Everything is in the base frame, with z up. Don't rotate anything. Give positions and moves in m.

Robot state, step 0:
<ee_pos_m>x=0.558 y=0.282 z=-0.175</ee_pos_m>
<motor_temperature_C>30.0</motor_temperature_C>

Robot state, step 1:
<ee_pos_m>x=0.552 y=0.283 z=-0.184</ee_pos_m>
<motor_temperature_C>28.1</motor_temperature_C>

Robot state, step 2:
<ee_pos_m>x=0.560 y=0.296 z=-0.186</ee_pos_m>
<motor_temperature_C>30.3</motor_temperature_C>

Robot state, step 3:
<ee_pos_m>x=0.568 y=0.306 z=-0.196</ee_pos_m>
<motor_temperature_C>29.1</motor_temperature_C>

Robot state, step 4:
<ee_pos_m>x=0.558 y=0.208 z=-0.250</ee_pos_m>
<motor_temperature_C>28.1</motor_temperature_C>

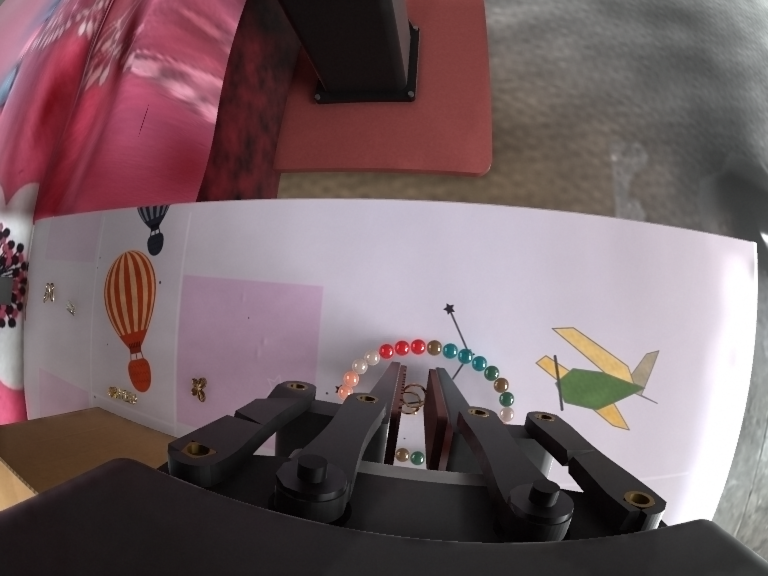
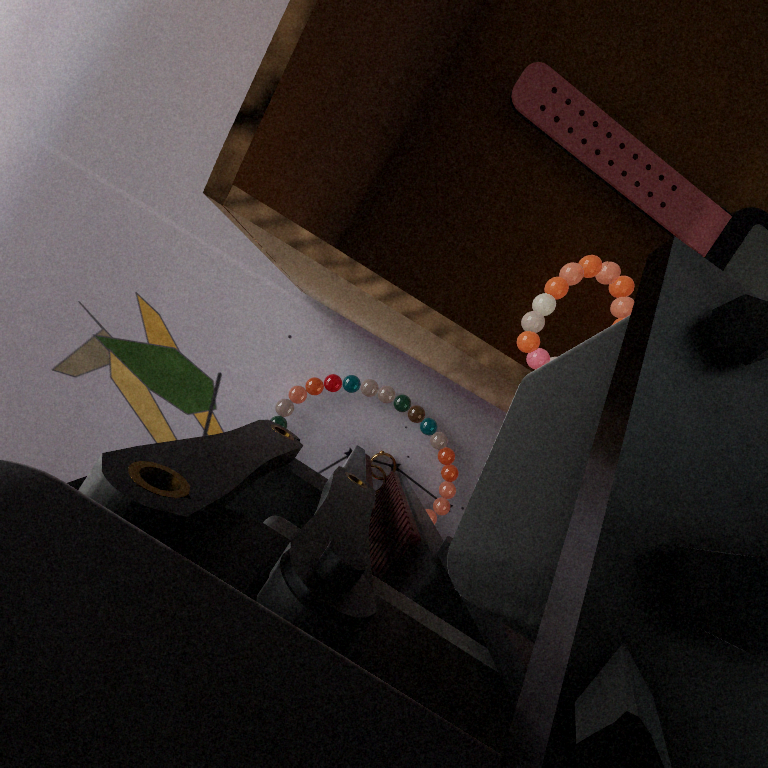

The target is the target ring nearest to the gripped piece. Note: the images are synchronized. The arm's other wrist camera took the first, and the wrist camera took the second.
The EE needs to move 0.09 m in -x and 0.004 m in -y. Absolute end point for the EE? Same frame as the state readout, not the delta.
x=0.468 y=0.204 z=-0.250
